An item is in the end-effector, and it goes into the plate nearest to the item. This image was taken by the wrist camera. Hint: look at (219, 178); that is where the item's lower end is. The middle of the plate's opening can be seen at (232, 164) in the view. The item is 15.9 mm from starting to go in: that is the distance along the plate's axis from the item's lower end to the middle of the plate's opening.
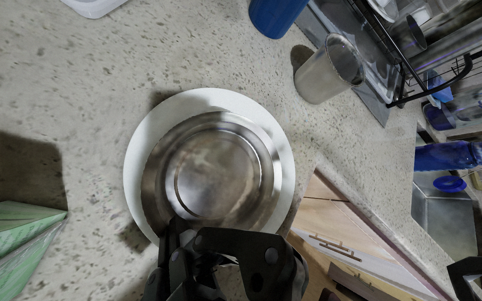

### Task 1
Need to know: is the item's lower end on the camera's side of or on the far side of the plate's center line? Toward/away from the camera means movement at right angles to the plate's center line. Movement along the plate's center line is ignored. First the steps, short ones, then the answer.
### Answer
Leading end at (219, 178), plate at (232, 164)
Gap along the axis ≈ 15.9 mm
Pushed straight in, it lands at (216, 178)
Its miss has a component of 18.8 px towards the camera
Scale that way ≈ 0.76 px/mm
Offset = 18.8 / 0.76 = 24.7 mm
So: Camera's side
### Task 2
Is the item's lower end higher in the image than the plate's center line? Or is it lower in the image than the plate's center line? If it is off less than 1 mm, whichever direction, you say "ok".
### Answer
Lower
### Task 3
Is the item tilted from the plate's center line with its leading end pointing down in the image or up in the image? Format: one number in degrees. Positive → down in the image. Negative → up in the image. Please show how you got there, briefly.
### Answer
Leading end at (219, 178)
20 mm back along its center line: (225, 181)
If it were straight, that would be at (224, 177)
The difference has a component of 4.2 px down in the image
At about 1.0 px/mm, that's 4.2 / 1.0 = 4.2 mm
Its tail end leans asin(4.2 / 20) = 12° that way, so its leading end points up in the image
So: -12
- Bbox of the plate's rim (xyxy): [139, 93, 292, 254]
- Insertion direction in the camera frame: [-0.40, 0.21, 0.89]
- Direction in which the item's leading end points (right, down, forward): [-0.45, 0.00, 0.89]
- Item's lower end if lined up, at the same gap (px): (236, 163)
